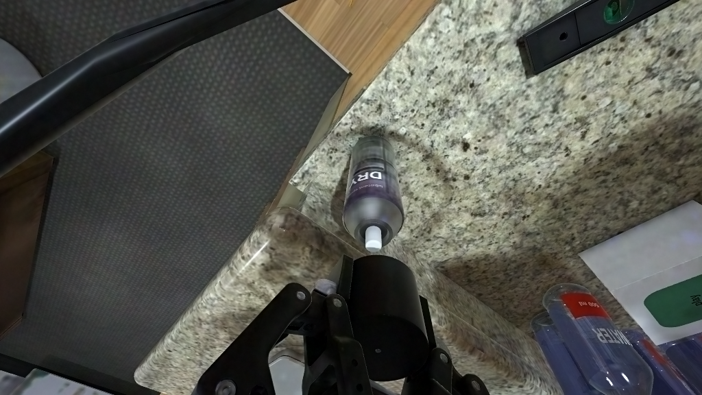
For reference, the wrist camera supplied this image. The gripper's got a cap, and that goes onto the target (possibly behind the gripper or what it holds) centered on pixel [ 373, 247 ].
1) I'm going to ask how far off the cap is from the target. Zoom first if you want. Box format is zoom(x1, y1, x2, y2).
zoom(290, 180, 450, 340)
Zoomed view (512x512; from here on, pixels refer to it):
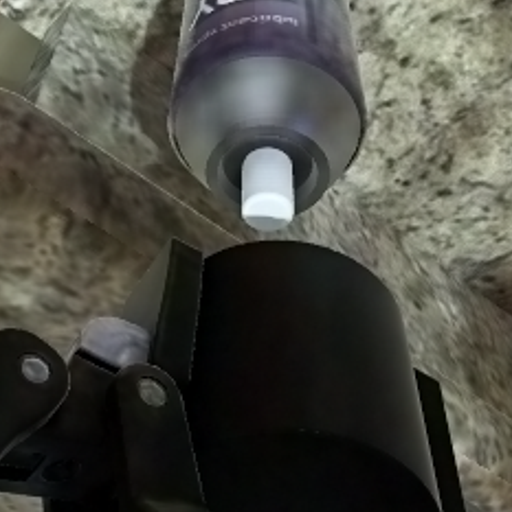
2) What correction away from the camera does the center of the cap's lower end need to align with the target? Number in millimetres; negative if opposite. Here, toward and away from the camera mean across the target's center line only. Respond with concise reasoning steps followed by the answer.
Leading end at x=279, y=340, target at x=267, y=215
Gap along the axis ≈ 27.0 mm
Pushed straight on, it lands at x=277, y=245
Its miss has a component of 30.4 px further from the camera
Scale that way ≈ 3.14 px/mm
Offset = 30.4 / 3.14 = 9.7 mm
Answer: -9.7
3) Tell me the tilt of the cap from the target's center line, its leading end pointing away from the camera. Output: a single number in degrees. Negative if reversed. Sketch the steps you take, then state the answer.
Leading end at x=279, y=340
30 mm back along its center line: x=282, y=460
If it were straight, that would be at x=282, y=477
The difference has a component of 14.9 px nearer to the camera
At about 3.23 px/mm, that's 14.9 / 3.23 = 4.6 mm
Its back end leans asin(4.6 / 30) = 9° that way, so its leading end points further from the camera
Answer: 9
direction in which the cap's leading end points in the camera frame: [0.07, -0.42, 0.91]
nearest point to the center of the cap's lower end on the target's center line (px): x=268, y=308
